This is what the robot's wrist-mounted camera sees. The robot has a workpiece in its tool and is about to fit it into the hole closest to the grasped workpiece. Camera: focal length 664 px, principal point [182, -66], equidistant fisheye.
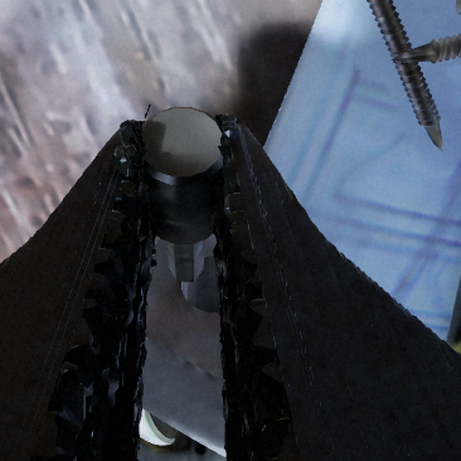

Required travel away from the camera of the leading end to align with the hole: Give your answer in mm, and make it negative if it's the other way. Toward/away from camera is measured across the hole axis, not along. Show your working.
Leading end at [186, 269], hole at [216, 283]
Gap along the axis ≈ 2.7 mm
Pushed straight in, it lands at [186, 277]
Its miss has a component of 6.3 px farther from the camera
Scale that way ≈ 4.23 px/mm
Offset = 6.3 / 4.23 = 1.5 mm
Answer: -1.5
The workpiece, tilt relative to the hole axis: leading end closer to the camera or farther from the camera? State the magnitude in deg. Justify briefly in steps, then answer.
If it were straight, the workpiece would be seen about 33° from end-on
It's seen about 21° from end-on
Its tail end leans 33 - 21 = 12° closer to the camera, so its leading end points farther from the camera
Answer: farther, 12°
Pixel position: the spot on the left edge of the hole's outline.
[180, 283]
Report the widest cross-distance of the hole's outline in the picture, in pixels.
71 px
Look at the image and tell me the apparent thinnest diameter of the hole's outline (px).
57 px
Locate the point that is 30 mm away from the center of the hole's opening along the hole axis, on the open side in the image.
[221, 184]
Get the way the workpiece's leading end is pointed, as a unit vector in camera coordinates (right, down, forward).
[0.02, 0.77, 0.64]
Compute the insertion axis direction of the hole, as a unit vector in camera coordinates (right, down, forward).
[0.01, 0.89, 0.46]
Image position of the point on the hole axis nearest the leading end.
[216, 276]
